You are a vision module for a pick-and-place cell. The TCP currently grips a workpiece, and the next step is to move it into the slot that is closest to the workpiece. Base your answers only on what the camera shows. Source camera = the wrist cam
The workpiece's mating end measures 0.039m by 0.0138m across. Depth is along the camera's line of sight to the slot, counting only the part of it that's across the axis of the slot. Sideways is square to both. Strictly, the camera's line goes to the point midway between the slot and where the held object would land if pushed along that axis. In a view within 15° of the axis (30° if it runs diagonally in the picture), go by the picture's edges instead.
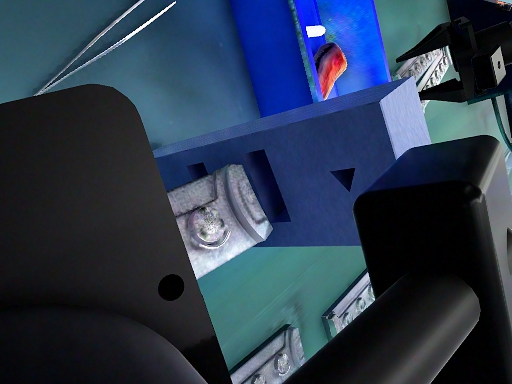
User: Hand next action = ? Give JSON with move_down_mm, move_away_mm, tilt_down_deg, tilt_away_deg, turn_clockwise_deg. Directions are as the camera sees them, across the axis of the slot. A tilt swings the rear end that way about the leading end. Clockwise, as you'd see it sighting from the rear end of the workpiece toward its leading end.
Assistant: {"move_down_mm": 0.2, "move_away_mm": -0.2, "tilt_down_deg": 9, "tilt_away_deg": -5, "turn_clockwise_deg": 14}
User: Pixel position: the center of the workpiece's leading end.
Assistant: (249, 200)
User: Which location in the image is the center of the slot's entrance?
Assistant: (267, 187)
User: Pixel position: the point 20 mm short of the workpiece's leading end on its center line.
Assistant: (218, 216)
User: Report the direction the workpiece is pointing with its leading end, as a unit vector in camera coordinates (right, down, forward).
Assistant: [0.70, -0.34, 0.63]
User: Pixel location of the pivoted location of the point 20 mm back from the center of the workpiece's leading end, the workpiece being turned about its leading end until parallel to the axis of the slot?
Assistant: (223, 220)
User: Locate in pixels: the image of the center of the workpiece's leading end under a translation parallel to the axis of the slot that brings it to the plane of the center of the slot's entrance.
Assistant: (266, 187)
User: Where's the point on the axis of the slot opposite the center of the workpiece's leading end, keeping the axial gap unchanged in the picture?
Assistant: (250, 200)
